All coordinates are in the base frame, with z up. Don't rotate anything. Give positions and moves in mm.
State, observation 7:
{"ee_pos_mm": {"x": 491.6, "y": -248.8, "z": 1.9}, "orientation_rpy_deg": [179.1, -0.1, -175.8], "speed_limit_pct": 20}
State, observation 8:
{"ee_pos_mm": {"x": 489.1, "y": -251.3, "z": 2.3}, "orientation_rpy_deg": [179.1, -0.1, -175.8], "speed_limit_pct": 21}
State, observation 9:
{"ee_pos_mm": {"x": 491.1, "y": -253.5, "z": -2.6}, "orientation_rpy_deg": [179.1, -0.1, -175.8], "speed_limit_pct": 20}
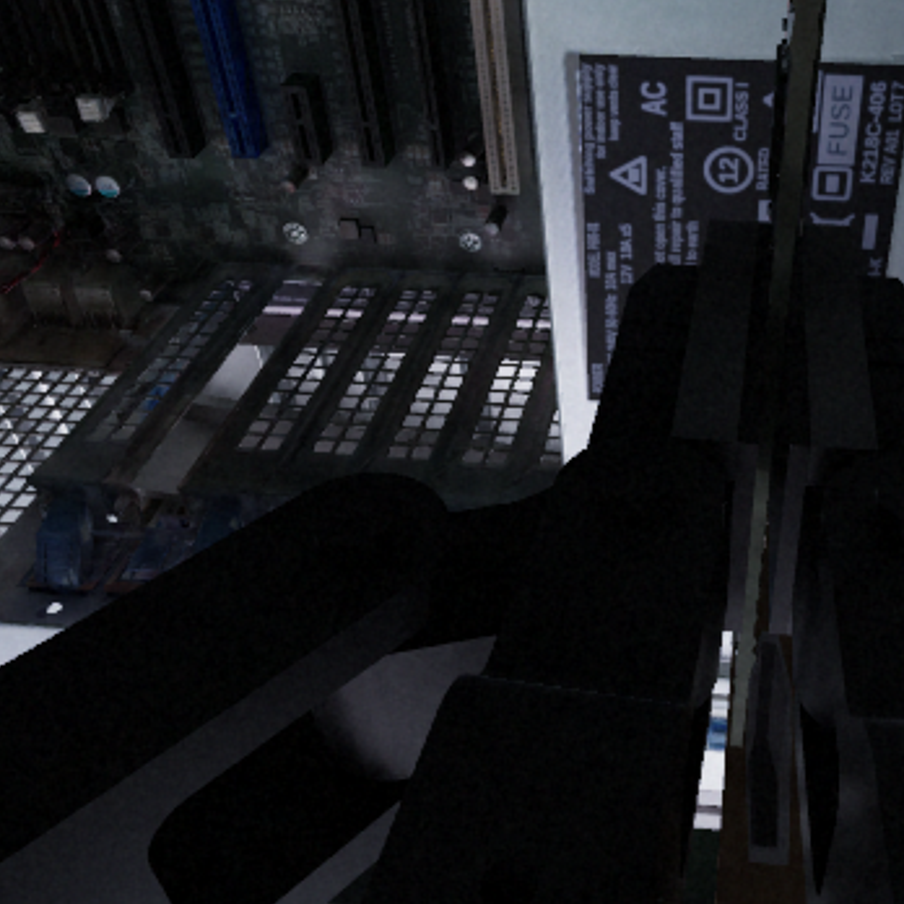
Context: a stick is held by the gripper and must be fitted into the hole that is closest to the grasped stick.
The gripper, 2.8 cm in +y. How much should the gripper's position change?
{"x": 0.0, "y": 28.0, "z": 0.0}
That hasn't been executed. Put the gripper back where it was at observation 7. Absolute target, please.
{"x": 491.6, "y": -248.8, "z": 1.9}
